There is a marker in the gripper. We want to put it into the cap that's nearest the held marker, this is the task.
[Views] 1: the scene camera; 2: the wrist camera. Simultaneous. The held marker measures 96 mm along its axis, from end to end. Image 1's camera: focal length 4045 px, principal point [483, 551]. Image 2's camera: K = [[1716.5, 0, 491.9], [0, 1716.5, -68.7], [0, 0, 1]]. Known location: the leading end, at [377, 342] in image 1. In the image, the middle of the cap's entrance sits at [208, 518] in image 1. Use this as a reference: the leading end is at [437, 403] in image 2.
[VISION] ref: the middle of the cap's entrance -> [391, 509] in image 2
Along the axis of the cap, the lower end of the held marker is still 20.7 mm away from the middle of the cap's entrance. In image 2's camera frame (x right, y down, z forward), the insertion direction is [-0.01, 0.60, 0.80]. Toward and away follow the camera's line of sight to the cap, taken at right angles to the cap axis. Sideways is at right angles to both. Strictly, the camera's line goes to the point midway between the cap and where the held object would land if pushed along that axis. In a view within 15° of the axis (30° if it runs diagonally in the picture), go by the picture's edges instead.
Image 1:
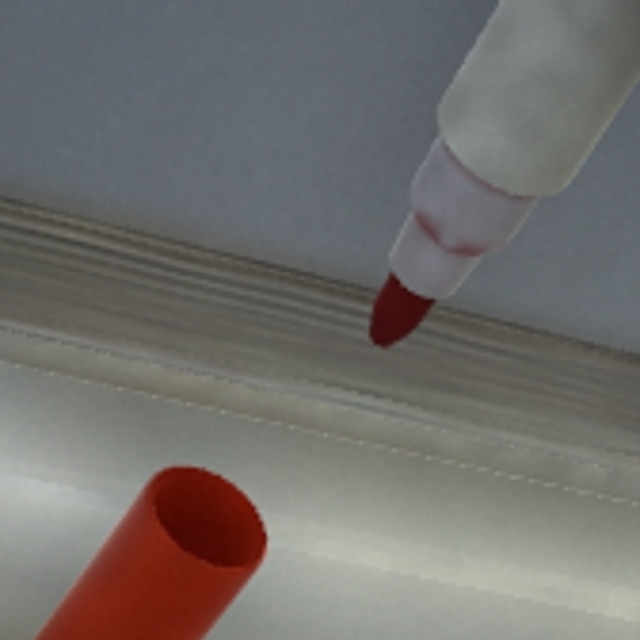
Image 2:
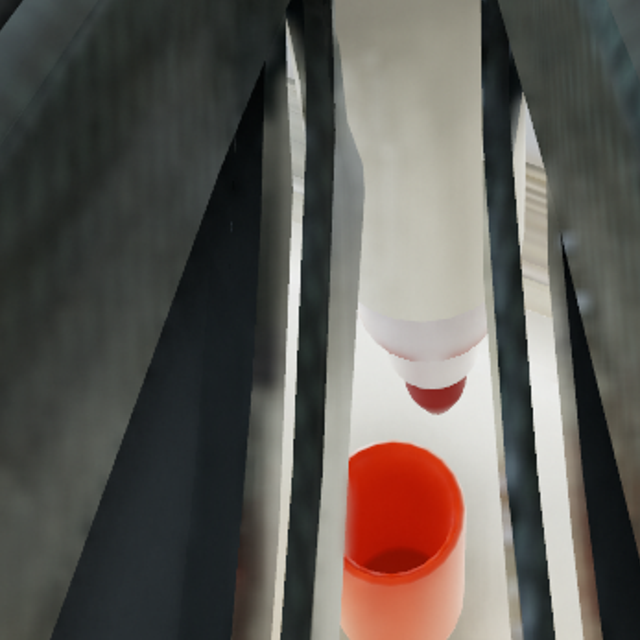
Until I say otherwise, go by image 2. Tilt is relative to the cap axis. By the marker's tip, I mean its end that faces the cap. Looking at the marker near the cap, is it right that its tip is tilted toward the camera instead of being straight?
Yes

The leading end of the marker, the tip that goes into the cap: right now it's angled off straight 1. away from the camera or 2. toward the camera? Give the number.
2

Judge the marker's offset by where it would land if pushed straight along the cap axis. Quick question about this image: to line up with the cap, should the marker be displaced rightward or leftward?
It should be displaced leftward.

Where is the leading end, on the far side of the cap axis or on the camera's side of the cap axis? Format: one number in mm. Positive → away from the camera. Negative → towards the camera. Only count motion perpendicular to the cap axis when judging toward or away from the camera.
-0.5

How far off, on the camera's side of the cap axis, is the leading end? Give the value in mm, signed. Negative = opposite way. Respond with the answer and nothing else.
0.5
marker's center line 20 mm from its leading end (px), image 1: [501, 147]
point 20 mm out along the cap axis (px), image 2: [378, 407]
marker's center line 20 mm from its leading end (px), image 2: [424, 236]
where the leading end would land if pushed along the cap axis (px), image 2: [443, 510]
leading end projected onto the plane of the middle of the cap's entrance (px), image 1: [245, 512]
